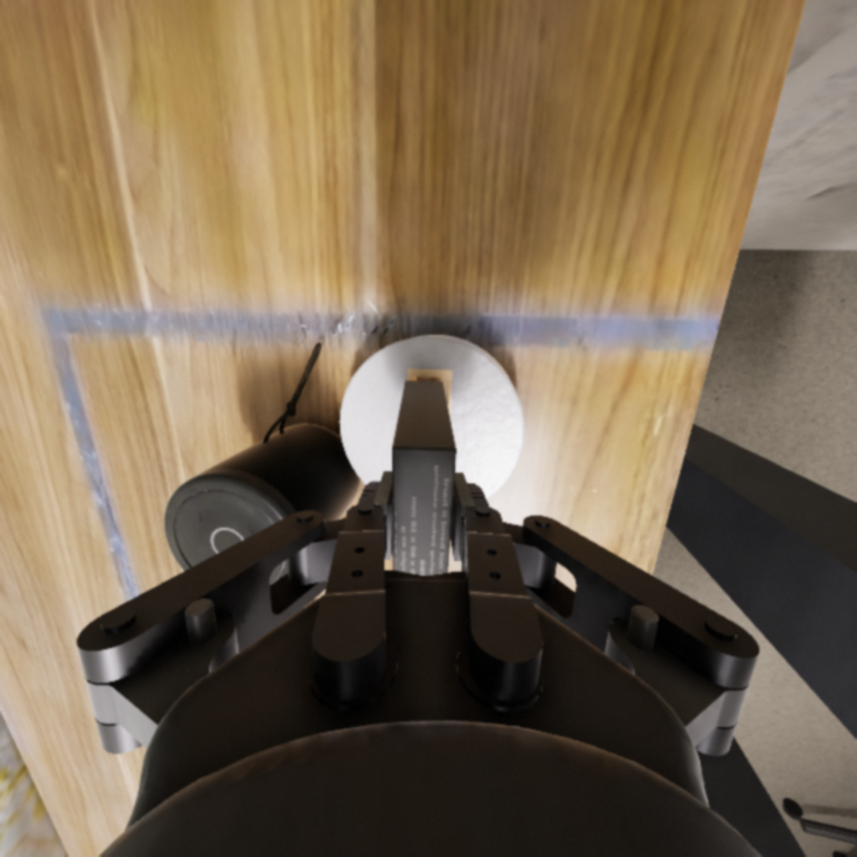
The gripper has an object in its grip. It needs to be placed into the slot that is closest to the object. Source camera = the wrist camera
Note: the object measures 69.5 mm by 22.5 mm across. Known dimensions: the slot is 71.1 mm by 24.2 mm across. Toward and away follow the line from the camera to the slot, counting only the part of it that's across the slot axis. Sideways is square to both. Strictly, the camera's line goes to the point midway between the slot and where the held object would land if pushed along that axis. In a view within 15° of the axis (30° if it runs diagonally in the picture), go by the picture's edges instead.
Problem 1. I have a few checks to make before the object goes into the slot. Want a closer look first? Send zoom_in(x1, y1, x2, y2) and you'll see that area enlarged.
zoom_in(270, 350, 500, 580)
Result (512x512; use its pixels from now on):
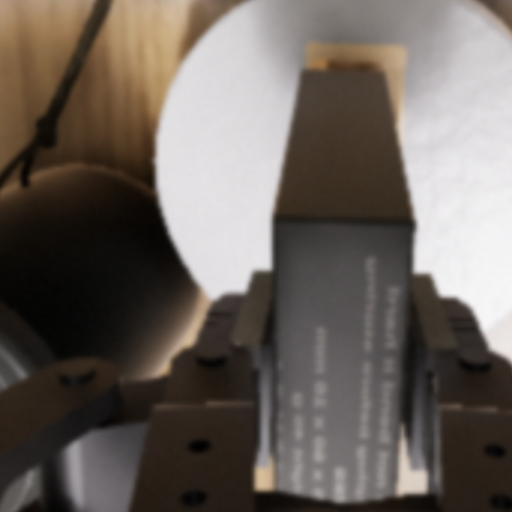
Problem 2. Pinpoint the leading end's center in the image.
(339, 190)
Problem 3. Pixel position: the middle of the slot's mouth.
(353, 185)
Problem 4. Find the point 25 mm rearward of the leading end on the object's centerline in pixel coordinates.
(339, 229)
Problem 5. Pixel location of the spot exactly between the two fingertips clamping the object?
(341, 330)
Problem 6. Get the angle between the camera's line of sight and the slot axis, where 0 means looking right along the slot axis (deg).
20
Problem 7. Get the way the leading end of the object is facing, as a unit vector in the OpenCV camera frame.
[-0.01, -0.38, 0.93]
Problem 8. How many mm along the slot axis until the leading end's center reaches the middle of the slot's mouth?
Unclear from this far: roughly 0 to 14 mm. A closer look would settle it.
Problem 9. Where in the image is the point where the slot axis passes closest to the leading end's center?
(350, 191)
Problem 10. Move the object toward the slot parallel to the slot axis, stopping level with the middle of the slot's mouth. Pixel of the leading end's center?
(342, 184)
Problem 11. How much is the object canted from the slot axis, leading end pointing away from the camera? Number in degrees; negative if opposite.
-1
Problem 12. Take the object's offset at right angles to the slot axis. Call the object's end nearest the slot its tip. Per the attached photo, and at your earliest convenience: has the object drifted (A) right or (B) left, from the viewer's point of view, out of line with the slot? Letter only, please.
B
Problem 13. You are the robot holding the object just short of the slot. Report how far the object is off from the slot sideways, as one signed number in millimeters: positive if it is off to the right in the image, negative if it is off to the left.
-3 mm
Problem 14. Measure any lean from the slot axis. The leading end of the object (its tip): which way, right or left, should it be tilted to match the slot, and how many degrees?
Right, 11°
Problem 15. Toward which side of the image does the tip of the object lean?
Left
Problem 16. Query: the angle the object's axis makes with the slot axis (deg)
11
